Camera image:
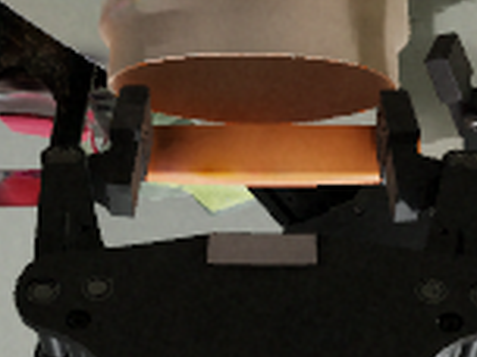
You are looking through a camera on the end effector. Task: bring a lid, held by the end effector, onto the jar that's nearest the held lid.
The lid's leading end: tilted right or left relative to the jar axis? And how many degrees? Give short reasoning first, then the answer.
Leading end at (266, 137)
10 mm back along its center line: (266, 170)
If it were straight, that would be at (266, 169)
The difference has a component of 0.2 px right
At about 3.43 px/mm, that's 0.2 / 3.43 = 0.1 mm
Its back end leans asin(0.1 / 10) = 1° that way, so its leading end points left
Answer: Left, 1°
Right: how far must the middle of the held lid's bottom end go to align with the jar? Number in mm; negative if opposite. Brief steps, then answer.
Leading end at (266, 137), jar at (252, 94)
Gap along the axis ≈ 10.2 mm
Pushed straight on, it lands at (267, 105)
Its miss has a component of 14.5 px right
Scale that way ≈ 3.42 px/mm
Offset = 14.5 / 3.42 = 4.2 mm
Answer: -4.2
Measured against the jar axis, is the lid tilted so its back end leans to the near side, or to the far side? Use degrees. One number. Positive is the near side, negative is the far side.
-7
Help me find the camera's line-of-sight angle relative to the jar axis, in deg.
76°
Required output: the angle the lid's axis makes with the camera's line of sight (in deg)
86°
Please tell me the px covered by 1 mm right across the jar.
3.5
